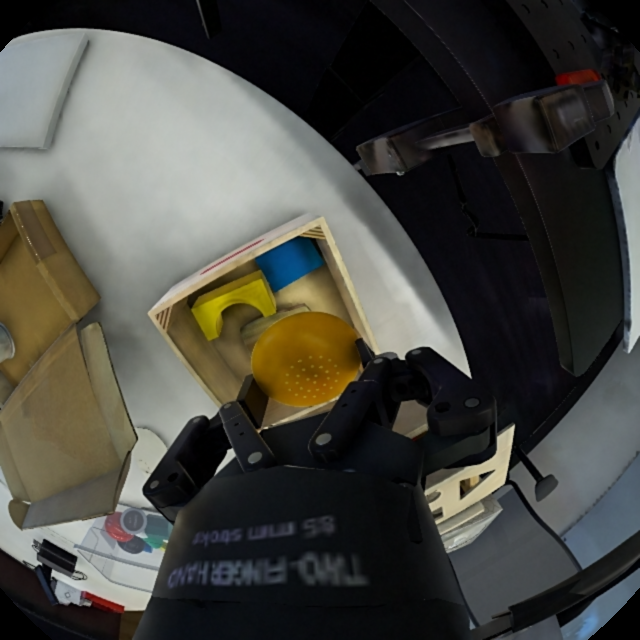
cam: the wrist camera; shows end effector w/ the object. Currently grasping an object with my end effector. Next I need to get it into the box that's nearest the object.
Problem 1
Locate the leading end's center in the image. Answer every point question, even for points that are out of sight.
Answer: (306, 358)

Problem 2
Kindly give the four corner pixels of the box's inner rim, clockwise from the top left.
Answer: (154, 315), (319, 224), (383, 372), (247, 434)

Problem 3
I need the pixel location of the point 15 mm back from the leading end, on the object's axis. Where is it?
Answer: (310, 372)

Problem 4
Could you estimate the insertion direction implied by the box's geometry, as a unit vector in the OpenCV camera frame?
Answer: [-0.18, -0.39, 0.90]

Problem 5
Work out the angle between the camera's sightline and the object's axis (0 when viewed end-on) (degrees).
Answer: 37.5

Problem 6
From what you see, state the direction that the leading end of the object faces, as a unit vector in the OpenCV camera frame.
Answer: [-0.22, -0.47, 0.85]

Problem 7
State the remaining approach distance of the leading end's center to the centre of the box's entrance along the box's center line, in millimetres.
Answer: 15.0 mm

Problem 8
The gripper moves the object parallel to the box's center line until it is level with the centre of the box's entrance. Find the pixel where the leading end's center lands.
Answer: (303, 347)

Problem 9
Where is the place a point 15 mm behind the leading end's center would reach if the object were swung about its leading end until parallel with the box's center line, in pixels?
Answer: (309, 370)

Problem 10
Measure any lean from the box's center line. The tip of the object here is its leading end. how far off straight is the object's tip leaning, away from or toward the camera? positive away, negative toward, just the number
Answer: -5.6°

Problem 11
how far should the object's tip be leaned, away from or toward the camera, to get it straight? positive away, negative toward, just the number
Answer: +5.6°

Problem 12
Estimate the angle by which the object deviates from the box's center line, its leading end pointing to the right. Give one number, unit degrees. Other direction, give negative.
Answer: -1.7

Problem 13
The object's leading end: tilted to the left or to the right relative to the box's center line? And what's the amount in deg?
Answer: 1.7° left

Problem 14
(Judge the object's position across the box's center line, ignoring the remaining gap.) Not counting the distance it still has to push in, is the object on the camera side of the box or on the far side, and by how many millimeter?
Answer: On the far side, 3.3 mm.

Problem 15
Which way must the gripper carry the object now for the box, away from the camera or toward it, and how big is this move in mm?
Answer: Toward the camera, 3.3 mm.

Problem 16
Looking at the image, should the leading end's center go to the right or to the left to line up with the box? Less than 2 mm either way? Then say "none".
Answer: Left

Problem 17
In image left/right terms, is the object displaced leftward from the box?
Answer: No
